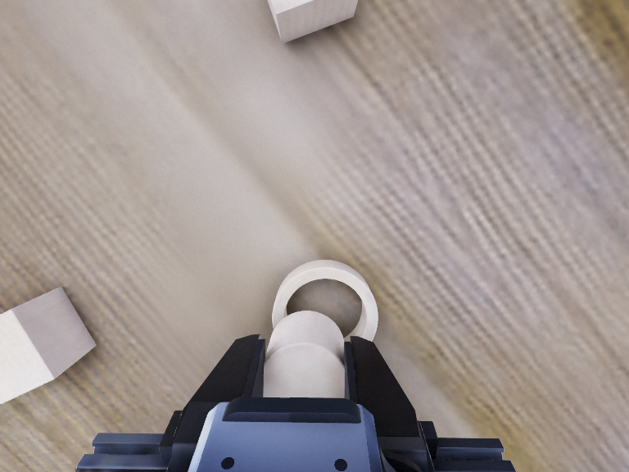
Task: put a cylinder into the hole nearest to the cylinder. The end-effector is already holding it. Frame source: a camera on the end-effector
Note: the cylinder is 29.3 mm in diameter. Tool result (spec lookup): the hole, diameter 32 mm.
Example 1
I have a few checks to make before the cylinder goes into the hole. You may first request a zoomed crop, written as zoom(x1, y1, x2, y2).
zoom(210, 240, 410, 440)
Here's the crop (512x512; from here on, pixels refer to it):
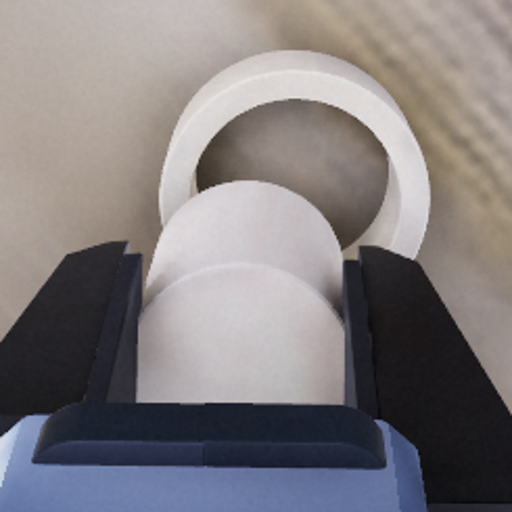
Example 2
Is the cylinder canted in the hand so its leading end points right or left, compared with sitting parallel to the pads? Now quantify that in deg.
0 degrees
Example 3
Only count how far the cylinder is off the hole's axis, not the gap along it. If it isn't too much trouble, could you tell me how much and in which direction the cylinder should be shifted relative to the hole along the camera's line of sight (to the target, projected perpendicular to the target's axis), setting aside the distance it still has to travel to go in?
10 mm toward the camera
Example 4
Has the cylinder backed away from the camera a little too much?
Yes
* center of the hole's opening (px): [295, 203]
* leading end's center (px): [248, 271]
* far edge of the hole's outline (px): [297, 304]
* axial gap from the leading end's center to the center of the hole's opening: 1 mm
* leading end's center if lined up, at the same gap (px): [295, 206]
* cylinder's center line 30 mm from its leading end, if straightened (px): [245, 373]
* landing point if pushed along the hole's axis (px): [248, 268]
